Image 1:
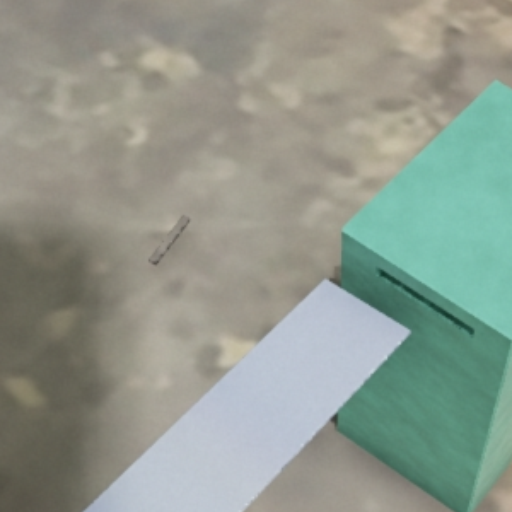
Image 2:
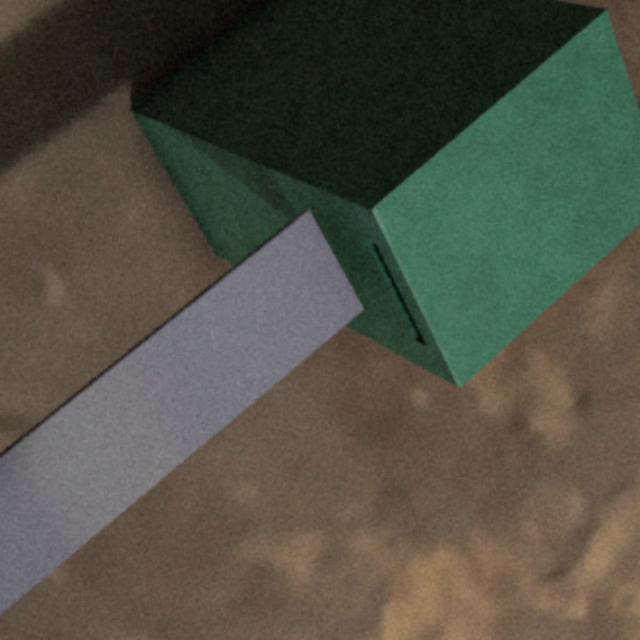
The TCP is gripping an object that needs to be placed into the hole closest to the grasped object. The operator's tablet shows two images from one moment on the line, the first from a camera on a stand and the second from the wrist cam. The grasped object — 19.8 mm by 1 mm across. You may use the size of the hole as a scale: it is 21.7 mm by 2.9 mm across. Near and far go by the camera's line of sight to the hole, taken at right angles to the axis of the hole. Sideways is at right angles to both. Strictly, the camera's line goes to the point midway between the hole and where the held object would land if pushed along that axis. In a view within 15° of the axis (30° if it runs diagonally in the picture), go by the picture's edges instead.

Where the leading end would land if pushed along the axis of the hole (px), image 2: [356, 241]
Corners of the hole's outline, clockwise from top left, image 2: [364, 238], [376, 244], [427, 346], [415, 340]
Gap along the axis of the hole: 4 mm
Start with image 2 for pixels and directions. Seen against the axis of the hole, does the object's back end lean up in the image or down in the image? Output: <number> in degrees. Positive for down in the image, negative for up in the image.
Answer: -1
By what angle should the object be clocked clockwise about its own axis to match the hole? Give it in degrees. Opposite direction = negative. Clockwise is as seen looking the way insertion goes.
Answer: 5
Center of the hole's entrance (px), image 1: [424, 301]
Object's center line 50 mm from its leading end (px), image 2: [78, 470]
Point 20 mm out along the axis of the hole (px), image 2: [301, 377]
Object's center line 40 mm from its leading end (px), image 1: [213, 460]
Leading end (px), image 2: [335, 259]
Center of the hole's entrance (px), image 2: [396, 294]
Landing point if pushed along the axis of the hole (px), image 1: [382, 290]
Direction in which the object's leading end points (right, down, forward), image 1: [0.57, -0.65, 0.50]
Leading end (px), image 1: [367, 305]
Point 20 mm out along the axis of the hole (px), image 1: [354, 377]
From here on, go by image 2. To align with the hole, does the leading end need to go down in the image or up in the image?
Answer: Down
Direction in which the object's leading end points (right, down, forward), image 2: [0.75, -0.61, 0.25]
